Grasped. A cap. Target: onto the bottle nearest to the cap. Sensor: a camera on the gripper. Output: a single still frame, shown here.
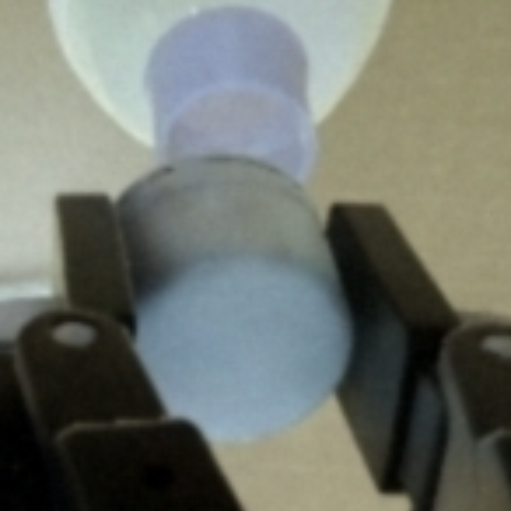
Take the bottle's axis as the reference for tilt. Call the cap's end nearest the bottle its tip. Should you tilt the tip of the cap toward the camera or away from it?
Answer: toward

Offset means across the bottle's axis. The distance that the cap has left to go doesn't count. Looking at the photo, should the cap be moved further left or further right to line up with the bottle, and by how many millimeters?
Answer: Further right, 5 mm

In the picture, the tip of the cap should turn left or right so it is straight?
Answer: right

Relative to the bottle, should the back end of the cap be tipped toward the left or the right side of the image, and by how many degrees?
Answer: Toward the left side, 6 degrees
